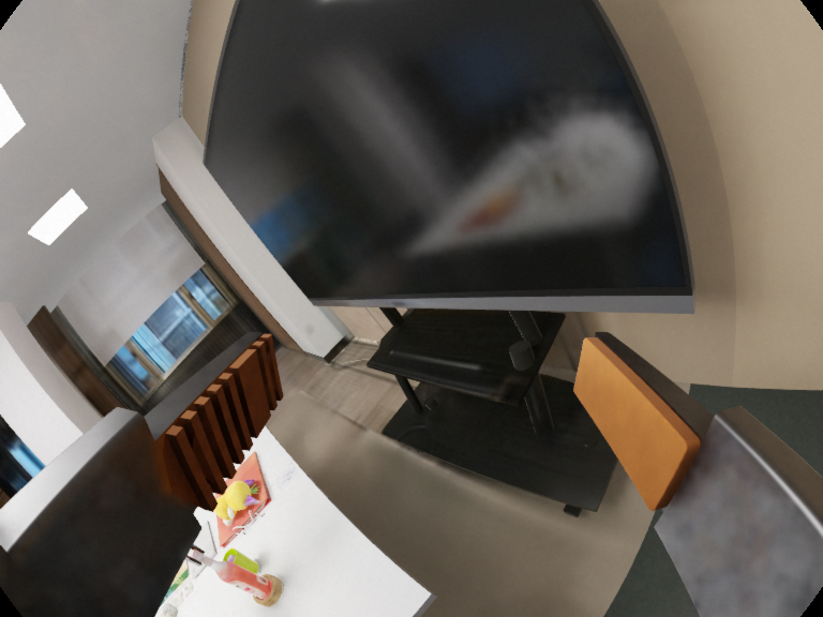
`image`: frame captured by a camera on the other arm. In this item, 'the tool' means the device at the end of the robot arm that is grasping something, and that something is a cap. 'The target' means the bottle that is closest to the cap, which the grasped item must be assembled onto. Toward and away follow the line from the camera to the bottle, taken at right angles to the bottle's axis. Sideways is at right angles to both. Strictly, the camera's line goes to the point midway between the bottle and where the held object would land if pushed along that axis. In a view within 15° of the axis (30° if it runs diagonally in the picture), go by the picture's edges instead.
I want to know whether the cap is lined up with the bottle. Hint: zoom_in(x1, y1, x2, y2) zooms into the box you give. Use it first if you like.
zoom_in(150, 500, 260, 610)
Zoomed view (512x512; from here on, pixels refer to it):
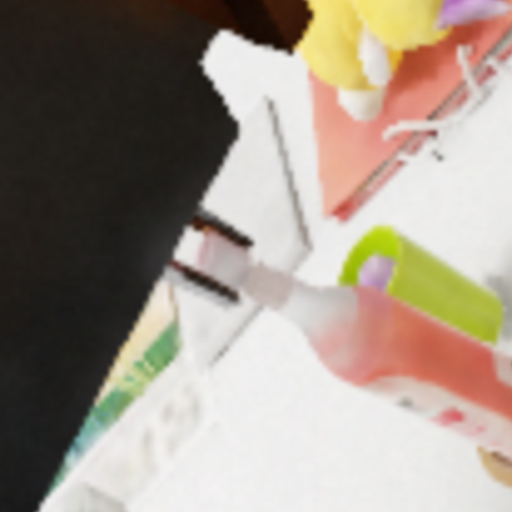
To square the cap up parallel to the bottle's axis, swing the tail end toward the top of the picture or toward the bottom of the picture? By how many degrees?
2° up
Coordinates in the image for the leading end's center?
(238, 273)
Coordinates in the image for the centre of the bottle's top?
(254, 278)
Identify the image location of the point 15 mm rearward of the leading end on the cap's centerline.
(215, 260)
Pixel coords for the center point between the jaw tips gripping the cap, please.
(239, 274)
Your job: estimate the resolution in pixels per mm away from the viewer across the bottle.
0.8
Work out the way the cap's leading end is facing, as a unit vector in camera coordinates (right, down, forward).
[0.60, 0.69, 0.40]
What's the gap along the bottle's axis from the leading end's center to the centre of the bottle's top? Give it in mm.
Hard to tell from this far: probably 0 to 26 mm. A closer look would help.
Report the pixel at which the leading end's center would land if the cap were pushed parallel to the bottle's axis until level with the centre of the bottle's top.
(252, 280)
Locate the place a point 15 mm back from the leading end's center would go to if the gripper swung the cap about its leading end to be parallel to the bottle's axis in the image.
(215, 260)
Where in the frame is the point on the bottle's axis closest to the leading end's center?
(241, 270)
